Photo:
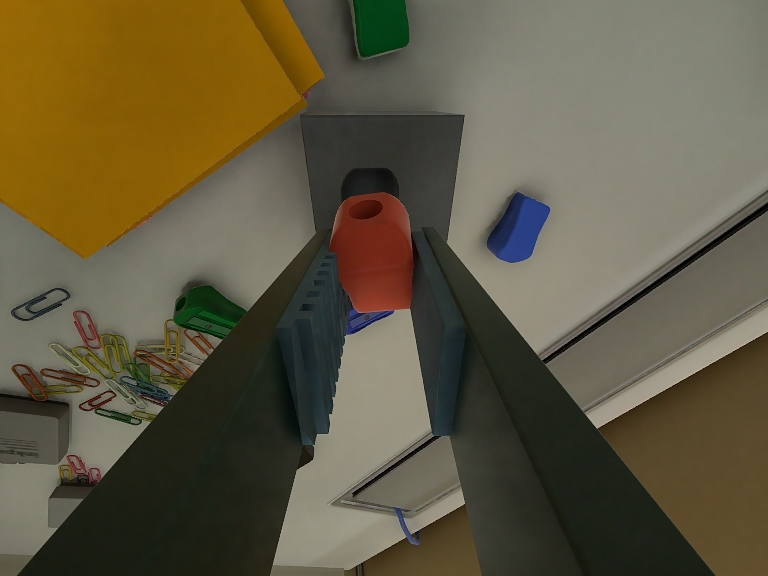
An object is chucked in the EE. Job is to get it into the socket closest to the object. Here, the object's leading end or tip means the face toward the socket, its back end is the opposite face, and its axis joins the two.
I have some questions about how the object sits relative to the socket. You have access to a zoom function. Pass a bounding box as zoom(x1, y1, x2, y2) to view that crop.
zoom(250, 90, 530, 370)
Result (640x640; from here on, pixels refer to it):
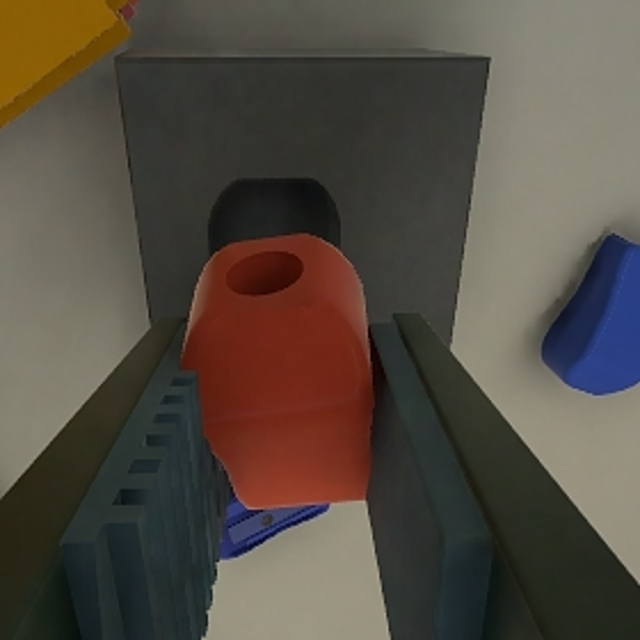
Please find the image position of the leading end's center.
[293, 362]
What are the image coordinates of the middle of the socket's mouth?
[276, 292]
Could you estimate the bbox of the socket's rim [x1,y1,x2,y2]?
[208, 177, 340, 391]
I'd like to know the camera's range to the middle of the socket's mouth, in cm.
11.6 cm
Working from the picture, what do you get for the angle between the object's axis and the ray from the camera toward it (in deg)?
40 deg
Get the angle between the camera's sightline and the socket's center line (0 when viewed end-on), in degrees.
21 deg
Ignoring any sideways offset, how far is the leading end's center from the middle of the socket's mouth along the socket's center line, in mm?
34.1 mm
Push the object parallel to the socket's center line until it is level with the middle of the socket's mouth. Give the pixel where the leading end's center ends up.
[265, 275]
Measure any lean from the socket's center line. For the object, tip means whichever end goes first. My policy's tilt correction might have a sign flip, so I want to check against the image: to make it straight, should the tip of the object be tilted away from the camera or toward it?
The tip should be tilted away from the camera.
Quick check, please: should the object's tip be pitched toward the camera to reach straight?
No
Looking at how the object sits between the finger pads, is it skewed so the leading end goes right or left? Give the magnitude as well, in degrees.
right, 1 deg
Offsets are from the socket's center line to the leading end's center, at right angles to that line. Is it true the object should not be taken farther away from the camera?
No
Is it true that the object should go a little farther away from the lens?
Yes
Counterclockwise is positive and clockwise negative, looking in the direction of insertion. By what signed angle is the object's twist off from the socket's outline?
+10°
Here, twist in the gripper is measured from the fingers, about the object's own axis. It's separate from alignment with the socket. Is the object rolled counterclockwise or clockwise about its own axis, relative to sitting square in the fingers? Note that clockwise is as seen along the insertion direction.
counterclockwise
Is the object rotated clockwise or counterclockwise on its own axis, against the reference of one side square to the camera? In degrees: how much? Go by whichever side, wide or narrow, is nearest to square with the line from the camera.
counterclockwise, 11 deg
